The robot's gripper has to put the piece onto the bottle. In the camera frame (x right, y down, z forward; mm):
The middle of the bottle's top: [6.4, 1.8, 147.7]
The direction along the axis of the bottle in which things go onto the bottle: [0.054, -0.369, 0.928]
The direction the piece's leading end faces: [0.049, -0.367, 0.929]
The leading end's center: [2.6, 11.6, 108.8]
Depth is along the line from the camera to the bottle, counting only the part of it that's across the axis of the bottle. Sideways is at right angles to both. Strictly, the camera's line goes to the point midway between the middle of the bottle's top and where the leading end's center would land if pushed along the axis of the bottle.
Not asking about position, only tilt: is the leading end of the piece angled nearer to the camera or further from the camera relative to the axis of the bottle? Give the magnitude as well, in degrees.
0°
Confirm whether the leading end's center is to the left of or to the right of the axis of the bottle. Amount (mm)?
left, 1.8 mm
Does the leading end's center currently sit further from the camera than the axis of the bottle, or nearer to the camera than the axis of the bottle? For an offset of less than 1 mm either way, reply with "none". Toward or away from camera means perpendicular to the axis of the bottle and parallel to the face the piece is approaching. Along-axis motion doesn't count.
nearer
